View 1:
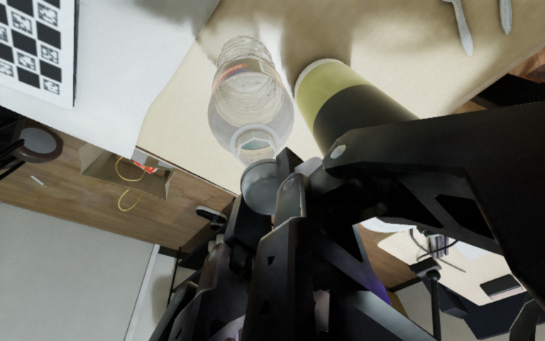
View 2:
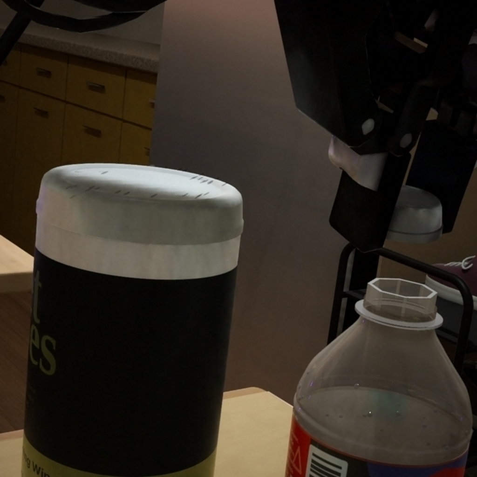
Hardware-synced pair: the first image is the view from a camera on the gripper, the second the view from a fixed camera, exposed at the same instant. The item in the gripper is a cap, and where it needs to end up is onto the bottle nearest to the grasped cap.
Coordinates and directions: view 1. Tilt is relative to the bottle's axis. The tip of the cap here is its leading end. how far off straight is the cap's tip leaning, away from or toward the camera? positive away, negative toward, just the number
+10°
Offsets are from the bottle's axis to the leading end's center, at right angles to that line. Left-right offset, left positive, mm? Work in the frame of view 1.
-4.2 mm
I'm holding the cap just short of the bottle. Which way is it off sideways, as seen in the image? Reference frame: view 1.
Right.
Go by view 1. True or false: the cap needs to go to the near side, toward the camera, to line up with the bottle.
True
